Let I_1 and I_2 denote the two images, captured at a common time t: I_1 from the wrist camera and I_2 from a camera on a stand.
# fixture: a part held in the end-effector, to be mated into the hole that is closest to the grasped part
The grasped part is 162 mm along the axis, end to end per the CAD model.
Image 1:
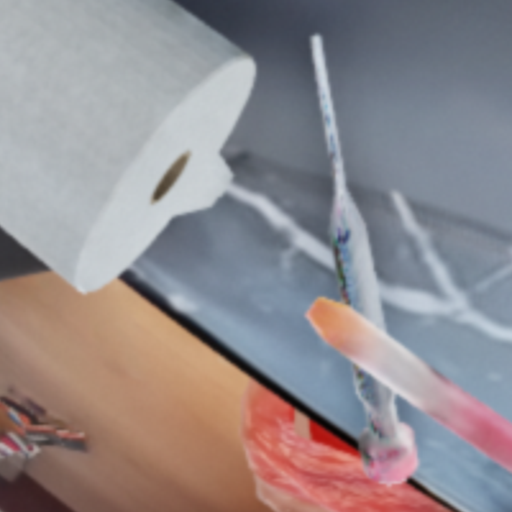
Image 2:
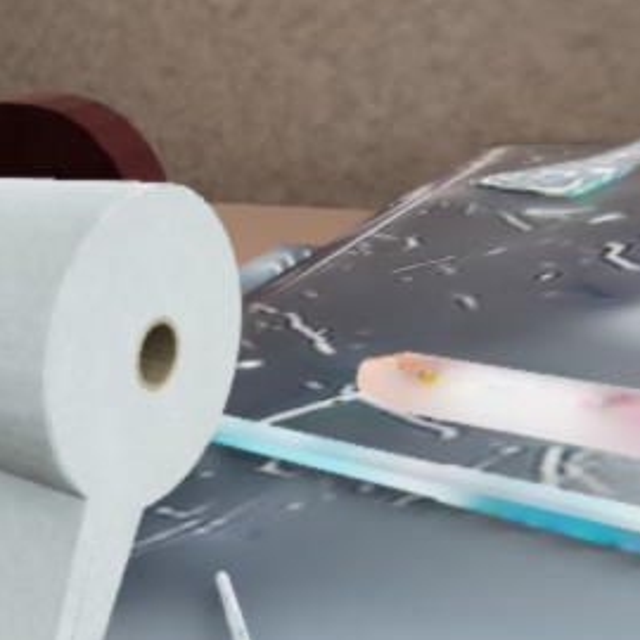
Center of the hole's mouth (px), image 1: [170, 177]
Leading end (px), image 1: [312, 305]
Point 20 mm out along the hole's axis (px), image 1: [259, 243]
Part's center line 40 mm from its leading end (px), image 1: [491, 434]
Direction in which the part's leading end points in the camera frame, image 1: [-0.80, -0.60, 0.01]
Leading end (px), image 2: [363, 374]
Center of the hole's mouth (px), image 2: [158, 354]
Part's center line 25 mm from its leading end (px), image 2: [583, 413]
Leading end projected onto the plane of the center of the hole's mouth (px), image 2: [150, 337]
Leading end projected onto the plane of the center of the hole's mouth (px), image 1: [157, 192]
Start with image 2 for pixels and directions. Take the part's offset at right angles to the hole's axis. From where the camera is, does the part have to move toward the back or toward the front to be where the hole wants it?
back
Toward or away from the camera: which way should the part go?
Away from the camera
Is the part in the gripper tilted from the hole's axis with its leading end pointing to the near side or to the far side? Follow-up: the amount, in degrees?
Far side, 1°
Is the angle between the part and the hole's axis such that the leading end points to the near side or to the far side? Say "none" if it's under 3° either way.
none
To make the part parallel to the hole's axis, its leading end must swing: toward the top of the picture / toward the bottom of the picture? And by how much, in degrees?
0°
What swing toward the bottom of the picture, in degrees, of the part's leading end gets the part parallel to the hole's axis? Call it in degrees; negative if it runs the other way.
0
